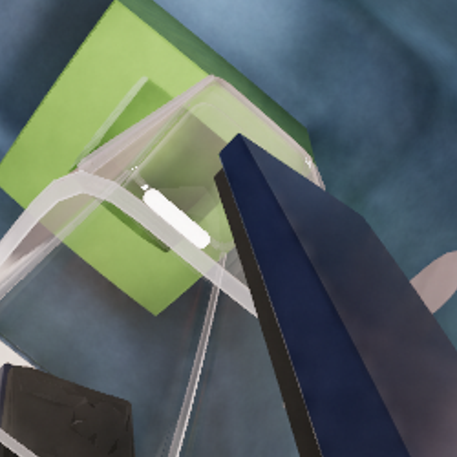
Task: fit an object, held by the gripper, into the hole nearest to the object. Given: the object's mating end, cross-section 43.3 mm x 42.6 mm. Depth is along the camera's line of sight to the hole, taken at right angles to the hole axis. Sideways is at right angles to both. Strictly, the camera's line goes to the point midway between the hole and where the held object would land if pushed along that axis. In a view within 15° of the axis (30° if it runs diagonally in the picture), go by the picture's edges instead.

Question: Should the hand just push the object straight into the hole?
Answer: Not yet. Move the object 17.1 mm left and 13.4 mm away from the camera. Then push it straight in.
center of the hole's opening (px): (154, 170)
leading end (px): (219, 167)
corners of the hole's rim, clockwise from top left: (143, 72), (255, 166), (165, 256), (64, 173)
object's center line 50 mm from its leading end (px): (188, 253)
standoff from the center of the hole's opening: 7.4 mm
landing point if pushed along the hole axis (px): (222, 158)
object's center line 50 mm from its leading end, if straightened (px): (191, 258)
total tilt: 1 deg
